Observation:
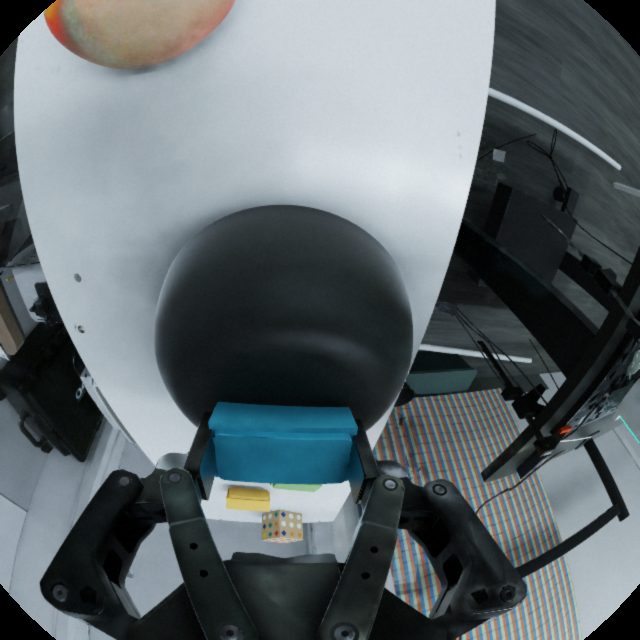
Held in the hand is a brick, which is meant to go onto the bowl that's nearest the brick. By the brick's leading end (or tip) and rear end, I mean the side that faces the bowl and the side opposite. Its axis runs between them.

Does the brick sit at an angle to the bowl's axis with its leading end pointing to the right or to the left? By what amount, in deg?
0°

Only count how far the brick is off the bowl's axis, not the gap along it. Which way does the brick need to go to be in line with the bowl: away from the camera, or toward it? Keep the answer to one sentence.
It needs to go toward the camera.

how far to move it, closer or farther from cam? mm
closer, 4.0 mm

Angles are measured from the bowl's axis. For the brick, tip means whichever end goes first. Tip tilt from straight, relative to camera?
26° away from the camera.

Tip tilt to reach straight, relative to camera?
26° toward the camera.

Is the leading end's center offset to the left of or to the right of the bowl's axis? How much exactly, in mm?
0.5 mm right
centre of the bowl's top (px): (281, 414)
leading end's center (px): (282, 433)
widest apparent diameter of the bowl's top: 196 px
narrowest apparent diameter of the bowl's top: 115 px
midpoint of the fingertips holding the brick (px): (283, 425)
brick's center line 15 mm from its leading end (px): (282, 450)
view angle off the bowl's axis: 56°
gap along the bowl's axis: 8.7 mm
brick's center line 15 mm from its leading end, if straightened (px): (282, 459)
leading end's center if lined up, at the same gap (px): (281, 429)
